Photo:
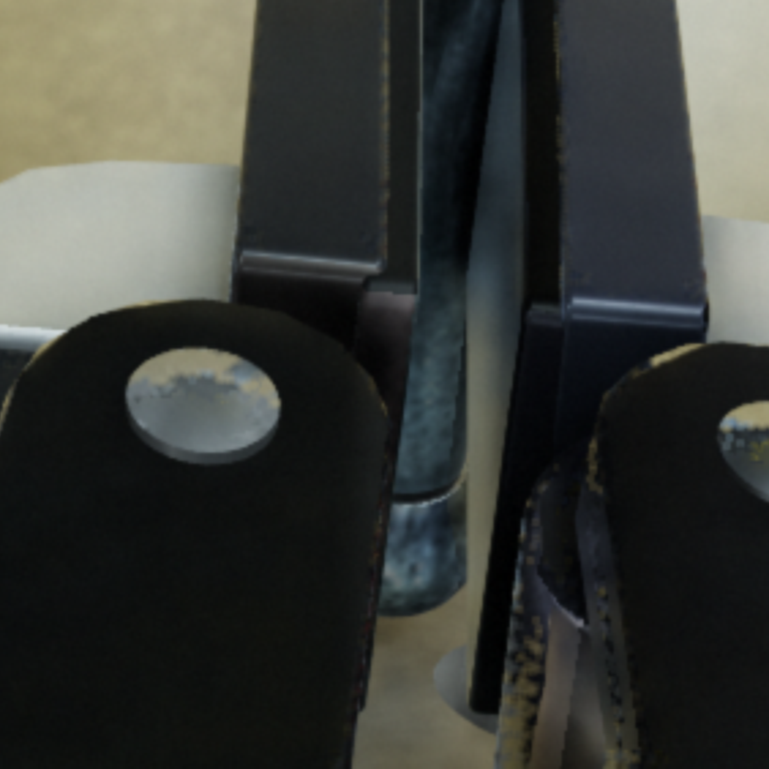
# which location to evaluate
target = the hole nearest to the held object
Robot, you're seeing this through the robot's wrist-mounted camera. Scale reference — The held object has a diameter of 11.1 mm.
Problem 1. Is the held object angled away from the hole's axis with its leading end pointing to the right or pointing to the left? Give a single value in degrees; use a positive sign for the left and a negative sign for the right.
-1
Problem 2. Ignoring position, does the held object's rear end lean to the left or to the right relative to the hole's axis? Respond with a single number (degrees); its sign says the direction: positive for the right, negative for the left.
-1
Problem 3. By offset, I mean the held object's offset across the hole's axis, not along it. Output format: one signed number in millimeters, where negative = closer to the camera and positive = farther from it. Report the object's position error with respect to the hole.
5
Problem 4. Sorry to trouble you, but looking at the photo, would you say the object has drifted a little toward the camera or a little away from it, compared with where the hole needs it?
away
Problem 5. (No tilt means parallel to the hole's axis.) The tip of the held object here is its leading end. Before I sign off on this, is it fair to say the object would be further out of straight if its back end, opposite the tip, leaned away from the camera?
No
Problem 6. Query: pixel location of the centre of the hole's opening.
[550, 693]
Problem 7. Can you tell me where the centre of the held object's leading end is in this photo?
[383, 569]
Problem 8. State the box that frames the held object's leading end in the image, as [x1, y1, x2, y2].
[295, 512, 472, 630]
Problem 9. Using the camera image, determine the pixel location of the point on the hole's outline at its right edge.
[668, 715]
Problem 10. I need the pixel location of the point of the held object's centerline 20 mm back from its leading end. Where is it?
[423, 264]
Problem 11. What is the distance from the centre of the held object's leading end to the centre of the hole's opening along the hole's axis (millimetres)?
3 mm
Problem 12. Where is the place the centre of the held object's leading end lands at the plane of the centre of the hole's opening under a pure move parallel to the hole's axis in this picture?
[375, 621]
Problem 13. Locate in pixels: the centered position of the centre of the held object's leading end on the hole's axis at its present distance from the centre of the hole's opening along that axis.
[560, 639]
